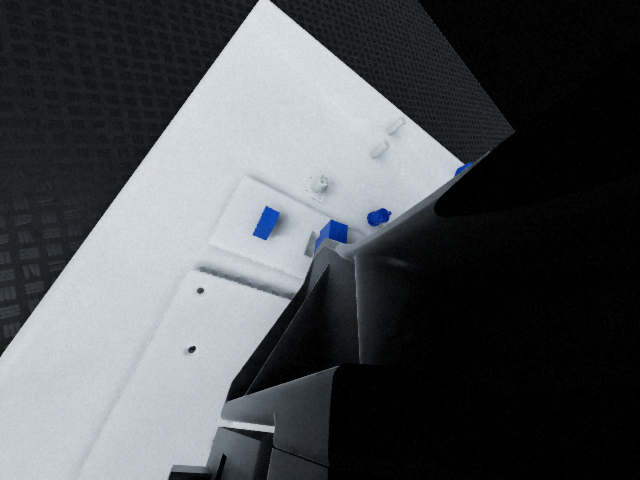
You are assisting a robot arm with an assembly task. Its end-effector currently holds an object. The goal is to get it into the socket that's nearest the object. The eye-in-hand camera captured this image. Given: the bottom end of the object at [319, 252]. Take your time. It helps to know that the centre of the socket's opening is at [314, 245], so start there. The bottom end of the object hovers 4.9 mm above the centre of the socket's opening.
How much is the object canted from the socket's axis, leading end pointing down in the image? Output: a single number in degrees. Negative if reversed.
13
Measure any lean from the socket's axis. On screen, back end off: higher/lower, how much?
Higher, 13°
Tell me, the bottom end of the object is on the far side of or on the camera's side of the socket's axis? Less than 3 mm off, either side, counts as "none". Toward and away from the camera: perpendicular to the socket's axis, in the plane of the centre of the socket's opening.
none
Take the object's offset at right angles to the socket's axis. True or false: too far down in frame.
True
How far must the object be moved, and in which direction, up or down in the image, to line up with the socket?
6.0 mm up
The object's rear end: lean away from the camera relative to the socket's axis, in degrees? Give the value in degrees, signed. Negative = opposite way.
4
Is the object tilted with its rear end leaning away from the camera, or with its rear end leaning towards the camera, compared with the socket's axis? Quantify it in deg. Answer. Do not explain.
away, 4°
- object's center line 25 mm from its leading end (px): [336, 238]
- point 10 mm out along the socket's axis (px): [320, 243]
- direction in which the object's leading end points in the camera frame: [-0.39, 0.37, 0.84]
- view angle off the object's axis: 30°
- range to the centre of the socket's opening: 13.7 cm
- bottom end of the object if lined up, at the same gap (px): [317, 244]
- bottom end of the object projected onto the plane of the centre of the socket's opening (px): [317, 253]
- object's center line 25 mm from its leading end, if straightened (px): [337, 248]
